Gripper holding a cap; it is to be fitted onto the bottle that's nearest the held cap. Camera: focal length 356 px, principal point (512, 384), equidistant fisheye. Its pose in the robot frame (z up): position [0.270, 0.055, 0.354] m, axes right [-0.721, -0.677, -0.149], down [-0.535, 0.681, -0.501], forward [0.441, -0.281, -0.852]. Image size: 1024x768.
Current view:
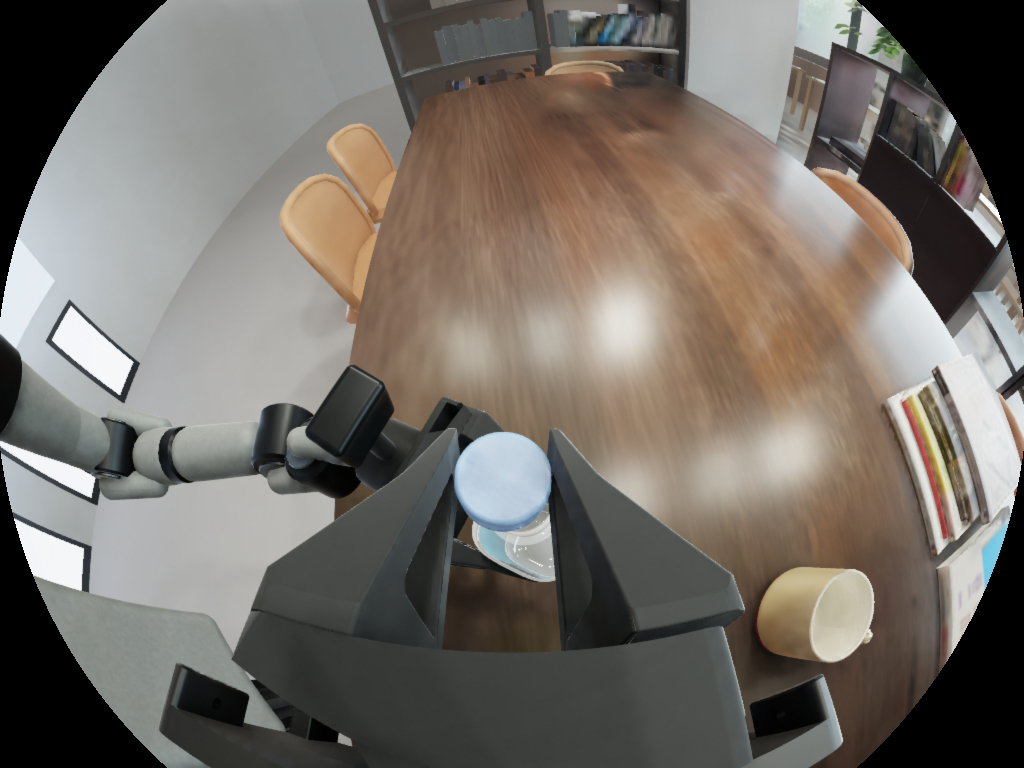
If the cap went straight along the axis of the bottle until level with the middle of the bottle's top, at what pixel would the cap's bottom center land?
(508, 494)

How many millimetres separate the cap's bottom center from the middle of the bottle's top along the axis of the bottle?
Unclear from nearly end-on: roughly 5 to 19 mm. A side view would help.

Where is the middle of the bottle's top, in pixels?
(519, 498)

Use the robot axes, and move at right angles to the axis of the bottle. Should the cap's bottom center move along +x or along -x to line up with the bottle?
-x

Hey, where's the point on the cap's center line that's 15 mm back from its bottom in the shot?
(502, 476)

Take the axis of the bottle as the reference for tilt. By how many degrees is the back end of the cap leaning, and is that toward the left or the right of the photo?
9°, toward the right.

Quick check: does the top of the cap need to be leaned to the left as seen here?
Yes.

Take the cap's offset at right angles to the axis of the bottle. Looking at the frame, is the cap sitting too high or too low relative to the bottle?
Too high

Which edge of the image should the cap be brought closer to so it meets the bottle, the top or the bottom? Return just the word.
bottom

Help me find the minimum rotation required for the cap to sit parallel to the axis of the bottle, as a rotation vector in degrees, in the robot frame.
[-6, 7, 0]

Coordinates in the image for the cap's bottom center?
(503, 488)

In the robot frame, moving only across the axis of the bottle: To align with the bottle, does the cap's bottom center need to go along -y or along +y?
-y

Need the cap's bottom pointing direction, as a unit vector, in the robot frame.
[0.11, 0.11, -0.99]

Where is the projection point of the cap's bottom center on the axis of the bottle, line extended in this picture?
(515, 492)

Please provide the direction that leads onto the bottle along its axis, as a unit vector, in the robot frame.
[0.00, 0.00, -1.00]

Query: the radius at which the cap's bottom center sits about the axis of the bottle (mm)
4.4 mm
